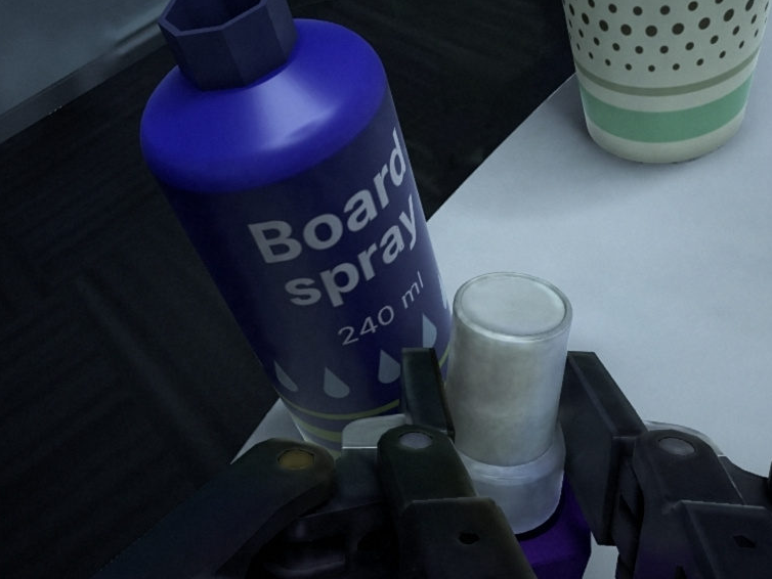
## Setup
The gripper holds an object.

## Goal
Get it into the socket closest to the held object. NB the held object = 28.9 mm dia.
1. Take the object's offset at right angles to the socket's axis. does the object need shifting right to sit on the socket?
yes
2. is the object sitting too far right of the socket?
no
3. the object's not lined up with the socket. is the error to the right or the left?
to the left
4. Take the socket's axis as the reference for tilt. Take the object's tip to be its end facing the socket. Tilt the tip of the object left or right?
Left
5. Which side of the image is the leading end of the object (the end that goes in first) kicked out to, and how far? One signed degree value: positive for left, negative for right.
-4°
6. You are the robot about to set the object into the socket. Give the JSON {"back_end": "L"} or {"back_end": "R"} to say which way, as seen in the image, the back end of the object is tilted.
{"back_end": "L"}
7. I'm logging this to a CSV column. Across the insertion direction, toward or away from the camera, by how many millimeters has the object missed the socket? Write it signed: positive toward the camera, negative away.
1.6
